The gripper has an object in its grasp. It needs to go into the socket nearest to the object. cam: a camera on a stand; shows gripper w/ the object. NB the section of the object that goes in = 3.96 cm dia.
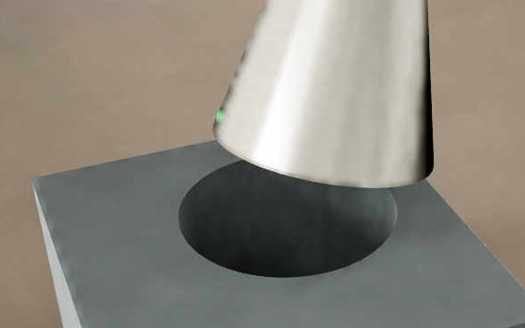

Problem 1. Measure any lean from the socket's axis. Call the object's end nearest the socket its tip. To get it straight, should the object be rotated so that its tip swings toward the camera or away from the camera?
Away from the camera
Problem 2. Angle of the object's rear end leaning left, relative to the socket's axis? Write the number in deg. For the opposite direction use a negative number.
-11
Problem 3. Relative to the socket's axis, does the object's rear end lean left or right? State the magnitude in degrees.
Right, 11 degrees
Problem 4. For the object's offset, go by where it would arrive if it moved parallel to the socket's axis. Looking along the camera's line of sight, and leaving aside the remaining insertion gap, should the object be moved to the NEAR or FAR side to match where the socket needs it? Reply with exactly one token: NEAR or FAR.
FAR
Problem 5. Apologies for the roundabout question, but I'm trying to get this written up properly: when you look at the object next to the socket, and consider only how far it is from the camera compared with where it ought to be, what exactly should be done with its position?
Move it farther from the camera
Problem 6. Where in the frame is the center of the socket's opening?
[287, 210]
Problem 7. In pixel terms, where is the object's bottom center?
[323, 147]
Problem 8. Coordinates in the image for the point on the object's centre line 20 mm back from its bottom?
[343, 35]
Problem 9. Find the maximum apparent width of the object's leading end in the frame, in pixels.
223 px
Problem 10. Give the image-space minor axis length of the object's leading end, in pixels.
66 px
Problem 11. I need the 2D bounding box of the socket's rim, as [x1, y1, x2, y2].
[178, 153, 396, 277]
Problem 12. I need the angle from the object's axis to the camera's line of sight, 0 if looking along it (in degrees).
73 degrees
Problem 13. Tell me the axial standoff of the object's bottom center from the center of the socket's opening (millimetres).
15.8 mm
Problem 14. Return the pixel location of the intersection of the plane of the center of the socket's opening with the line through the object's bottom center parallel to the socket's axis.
[324, 220]
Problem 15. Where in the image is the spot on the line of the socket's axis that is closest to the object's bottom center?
[285, 137]
